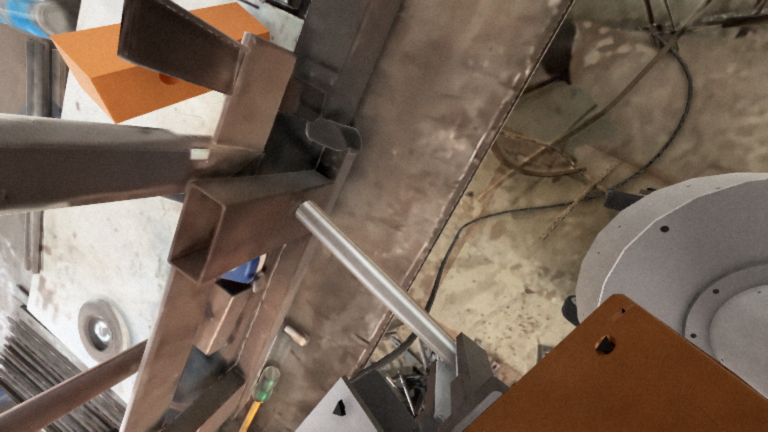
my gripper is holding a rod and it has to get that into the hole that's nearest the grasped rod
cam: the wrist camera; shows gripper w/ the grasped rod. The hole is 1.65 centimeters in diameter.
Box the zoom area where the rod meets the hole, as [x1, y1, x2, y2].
[110, 0, 410, 300]
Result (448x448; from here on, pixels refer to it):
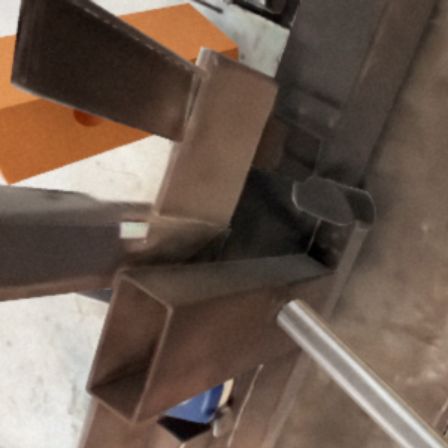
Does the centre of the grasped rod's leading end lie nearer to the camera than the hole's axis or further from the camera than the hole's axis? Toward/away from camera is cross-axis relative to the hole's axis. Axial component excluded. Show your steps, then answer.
Leading end at (289, 311), hole at (91, 111)
Gap along the axis ≈ 140.1 mm
Pushed straight in, it lands at (95, 122)
Its miss has a component of 11.2 px further from the camera
Scale that way ≈ 1.91 px/mm
Offset = 11.2 / 1.91 = 5.9 mm
Answer: further
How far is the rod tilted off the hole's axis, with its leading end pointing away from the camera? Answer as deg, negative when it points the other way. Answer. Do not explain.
11
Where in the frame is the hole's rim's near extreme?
(79, 99)
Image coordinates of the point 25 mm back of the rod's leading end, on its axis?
(325, 346)
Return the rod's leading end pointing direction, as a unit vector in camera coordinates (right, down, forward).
[-0.71, -0.62, 0.33]
